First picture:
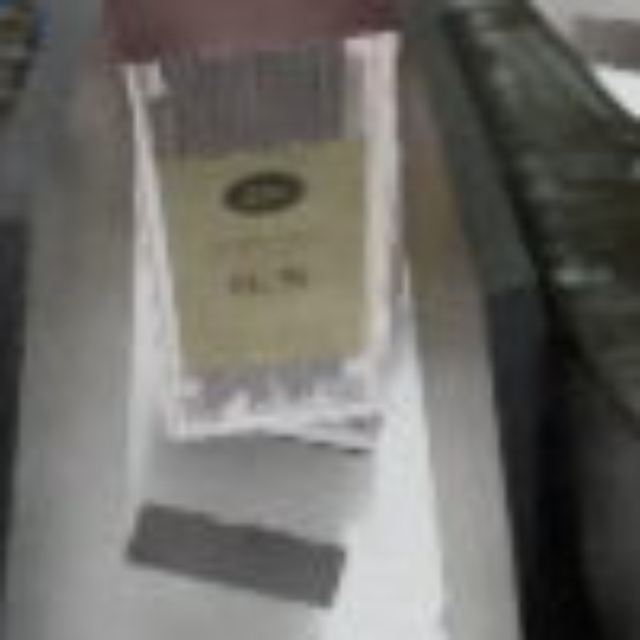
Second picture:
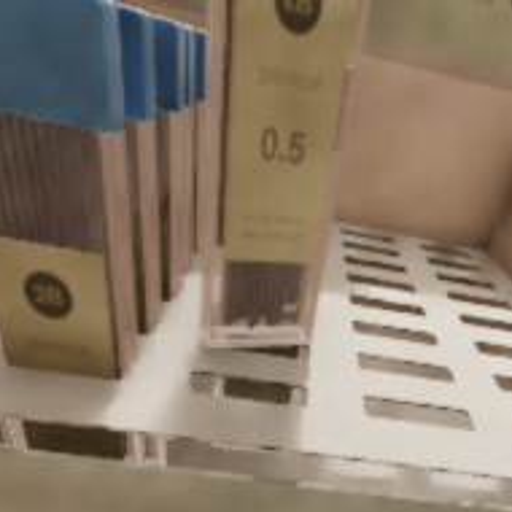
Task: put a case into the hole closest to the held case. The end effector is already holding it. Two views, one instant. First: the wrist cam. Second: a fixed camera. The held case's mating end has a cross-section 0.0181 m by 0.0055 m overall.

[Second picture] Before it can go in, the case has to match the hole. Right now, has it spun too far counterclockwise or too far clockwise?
counterclockwise
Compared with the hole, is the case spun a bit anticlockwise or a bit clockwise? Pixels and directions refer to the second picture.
anticlockwise
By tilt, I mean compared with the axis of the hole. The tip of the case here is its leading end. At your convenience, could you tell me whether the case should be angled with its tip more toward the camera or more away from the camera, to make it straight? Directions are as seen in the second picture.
Toward
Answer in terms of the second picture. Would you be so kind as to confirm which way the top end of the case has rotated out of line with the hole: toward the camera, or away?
Toward
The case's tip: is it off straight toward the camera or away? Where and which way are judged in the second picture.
Away, by 2°.
